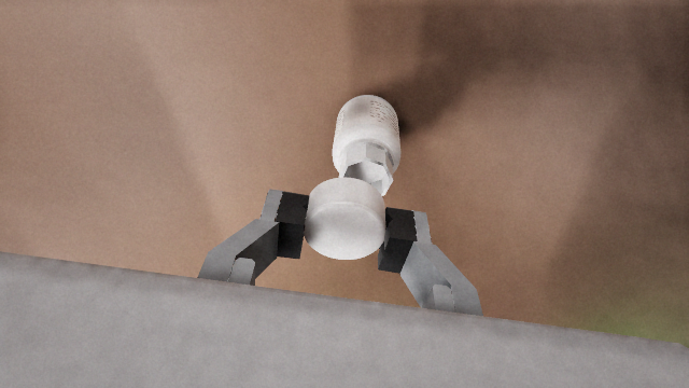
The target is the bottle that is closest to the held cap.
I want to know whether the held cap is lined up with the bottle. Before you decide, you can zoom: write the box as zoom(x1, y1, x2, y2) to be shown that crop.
zoom(270, 100, 430, 260)
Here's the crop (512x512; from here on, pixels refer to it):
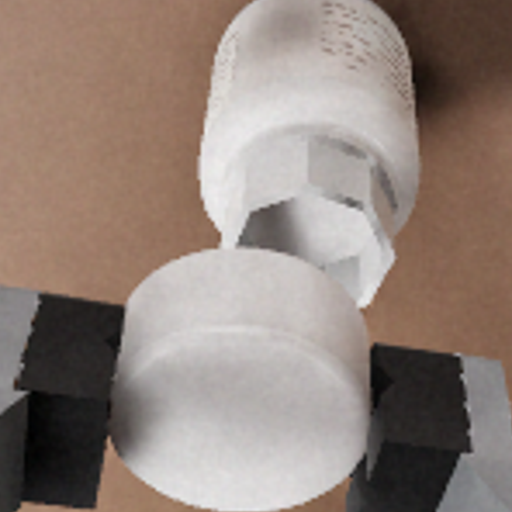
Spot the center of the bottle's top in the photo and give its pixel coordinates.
[307, 256]
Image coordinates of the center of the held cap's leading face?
[243, 342]
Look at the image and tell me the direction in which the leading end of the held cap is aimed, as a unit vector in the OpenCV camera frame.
[0.05, -0.66, 0.75]
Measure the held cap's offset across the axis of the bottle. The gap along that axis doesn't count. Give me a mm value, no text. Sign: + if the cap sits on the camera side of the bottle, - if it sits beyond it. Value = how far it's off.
7.1
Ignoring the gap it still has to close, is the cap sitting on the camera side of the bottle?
Yes
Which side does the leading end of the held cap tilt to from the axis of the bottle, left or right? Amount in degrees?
left, 0.6°
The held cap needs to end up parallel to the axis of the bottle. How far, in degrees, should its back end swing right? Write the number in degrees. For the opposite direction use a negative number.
-0.6
